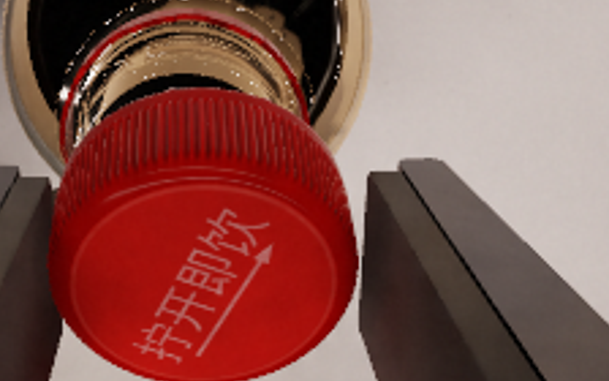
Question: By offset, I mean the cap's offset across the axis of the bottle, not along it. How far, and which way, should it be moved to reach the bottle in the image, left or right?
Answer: 2 mm left
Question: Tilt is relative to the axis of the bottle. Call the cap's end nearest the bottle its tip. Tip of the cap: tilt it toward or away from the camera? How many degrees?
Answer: Away, 16°
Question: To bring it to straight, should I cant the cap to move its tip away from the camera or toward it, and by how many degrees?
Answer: Tip away from the camera, 16°
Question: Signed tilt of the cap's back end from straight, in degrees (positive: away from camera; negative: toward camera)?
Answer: +16°
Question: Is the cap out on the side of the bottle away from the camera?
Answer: Yes
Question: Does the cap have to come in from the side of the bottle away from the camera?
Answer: Yes
